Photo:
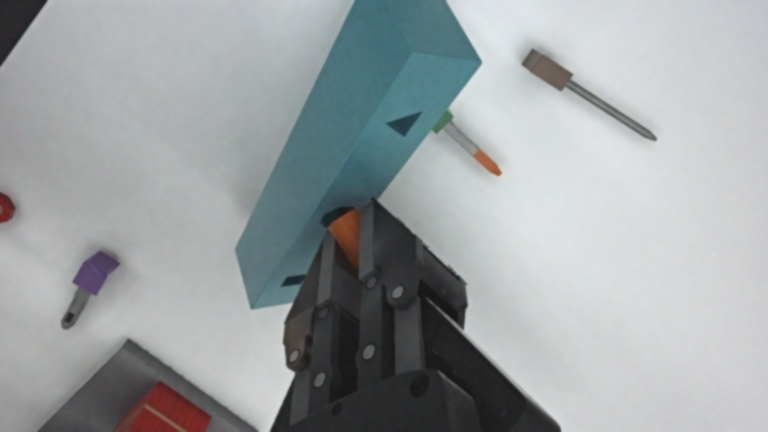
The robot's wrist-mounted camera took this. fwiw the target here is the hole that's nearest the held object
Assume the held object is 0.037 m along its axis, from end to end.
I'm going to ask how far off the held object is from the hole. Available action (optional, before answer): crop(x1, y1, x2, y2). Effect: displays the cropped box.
crop(280, 170, 380, 270)
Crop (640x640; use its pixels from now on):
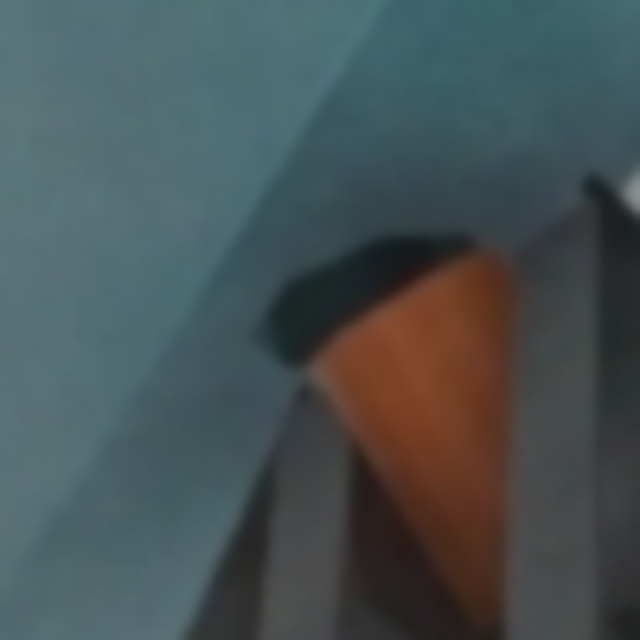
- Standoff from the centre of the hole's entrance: 4.0 mm
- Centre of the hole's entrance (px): (375, 302)
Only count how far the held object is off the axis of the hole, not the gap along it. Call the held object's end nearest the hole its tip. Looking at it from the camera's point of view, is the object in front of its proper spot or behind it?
front
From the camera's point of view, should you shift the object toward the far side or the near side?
The far side
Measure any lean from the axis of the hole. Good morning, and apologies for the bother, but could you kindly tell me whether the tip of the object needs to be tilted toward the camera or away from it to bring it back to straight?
Away
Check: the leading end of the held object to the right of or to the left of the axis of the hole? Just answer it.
Right
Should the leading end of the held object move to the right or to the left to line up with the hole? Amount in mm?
1.5 mm left
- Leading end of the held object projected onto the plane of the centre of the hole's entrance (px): (382, 245)
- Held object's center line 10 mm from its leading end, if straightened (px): (461, 455)
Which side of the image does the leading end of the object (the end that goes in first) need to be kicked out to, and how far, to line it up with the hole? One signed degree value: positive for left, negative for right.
-11.7°
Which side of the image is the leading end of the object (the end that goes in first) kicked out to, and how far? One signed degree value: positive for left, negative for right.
11.7°
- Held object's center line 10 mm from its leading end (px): (498, 452)
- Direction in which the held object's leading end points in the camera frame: [-0.54, -0.84, 0.08]
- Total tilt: 22.3 degrees
